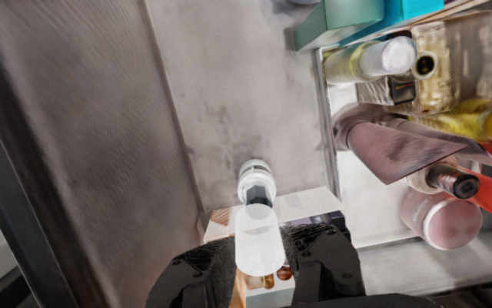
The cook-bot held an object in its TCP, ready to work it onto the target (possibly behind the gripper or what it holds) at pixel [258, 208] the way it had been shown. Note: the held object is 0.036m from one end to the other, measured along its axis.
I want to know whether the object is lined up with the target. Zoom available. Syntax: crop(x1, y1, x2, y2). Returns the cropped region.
crop(190, 110, 350, 270)
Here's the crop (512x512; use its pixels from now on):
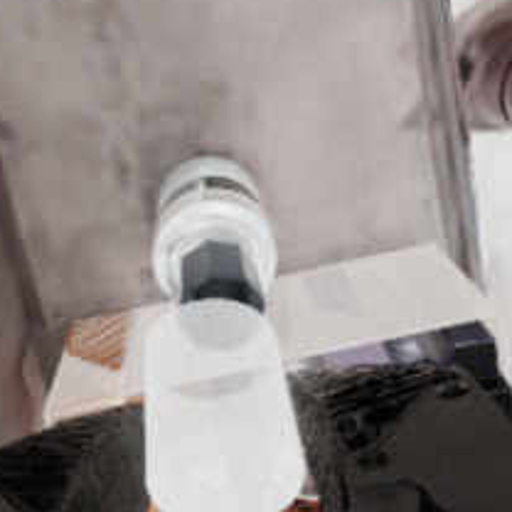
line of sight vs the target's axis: 26.9°
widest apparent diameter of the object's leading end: 134 px
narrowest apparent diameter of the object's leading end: 99 px
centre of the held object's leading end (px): (210, 350)
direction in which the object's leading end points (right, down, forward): [-0.05, -0.48, 0.87]
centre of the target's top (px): (220, 313)

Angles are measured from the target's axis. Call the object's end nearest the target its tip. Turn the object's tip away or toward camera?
away

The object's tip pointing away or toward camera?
toward

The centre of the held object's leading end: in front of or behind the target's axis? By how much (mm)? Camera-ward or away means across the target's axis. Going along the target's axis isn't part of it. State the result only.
11.7 mm in front

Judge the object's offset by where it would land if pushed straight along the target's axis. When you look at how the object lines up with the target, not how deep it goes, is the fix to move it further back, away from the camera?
Yes
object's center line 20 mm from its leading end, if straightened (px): (214, 399)
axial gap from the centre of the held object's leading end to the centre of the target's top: 41.6 mm
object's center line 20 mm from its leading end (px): (218, 418)
